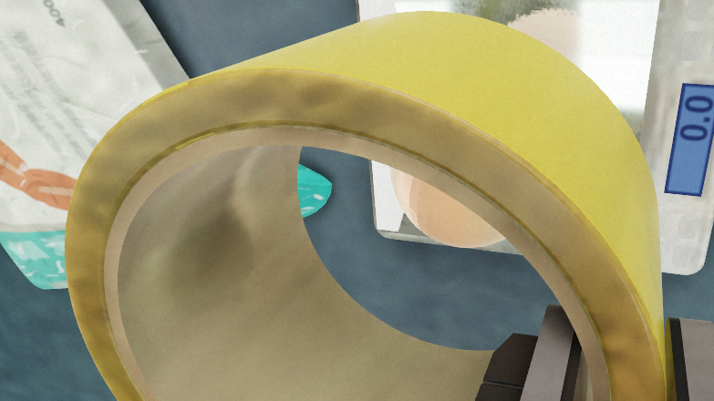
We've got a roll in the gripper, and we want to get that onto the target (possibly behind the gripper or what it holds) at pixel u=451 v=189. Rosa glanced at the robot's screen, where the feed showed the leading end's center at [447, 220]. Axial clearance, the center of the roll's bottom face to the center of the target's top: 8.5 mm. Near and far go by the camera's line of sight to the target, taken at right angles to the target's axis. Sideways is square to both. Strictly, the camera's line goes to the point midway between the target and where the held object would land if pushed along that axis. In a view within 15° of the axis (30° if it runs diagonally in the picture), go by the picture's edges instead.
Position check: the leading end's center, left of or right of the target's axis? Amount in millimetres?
3.4 mm right
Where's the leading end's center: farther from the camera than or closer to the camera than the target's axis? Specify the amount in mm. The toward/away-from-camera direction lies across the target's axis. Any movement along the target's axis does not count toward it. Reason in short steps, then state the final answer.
Leading end at [447, 220], target at [451, 189]
Gap along the axis ≈ 8.5 mm
Pushed straight on, it lands at [458, 204]
Its miss has a component of 8.6 px farther from the camera
Scale that way ≈ 3.22 px/mm
Offset = 8.6 / 3.22 = 2.7 mm
Answer: 2.7 mm farther
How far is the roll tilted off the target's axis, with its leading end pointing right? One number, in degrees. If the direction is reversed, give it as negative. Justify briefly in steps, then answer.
Leading end at [447, 220]
50 mm back along its center line: [348, 368]
If it were straight, that would be at [353, 374]
The difference has a component of 6.9 px left
At about 6.05 px/mm, that's 6.9 / 6.05 = 1.1 mm
Its tail end leans asin(1.1 / 50) = 1° that way, so its leading end points right
Answer: 1
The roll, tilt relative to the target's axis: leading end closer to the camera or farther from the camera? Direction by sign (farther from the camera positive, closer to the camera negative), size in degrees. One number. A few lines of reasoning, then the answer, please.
If it were straight, the roll would be seen about 36° from end-on
It's seen about 35° from end-on
Its tail end leans 36 - 35 = 1° closer to the camera, so its leading end points farther from the camera
Answer: 1
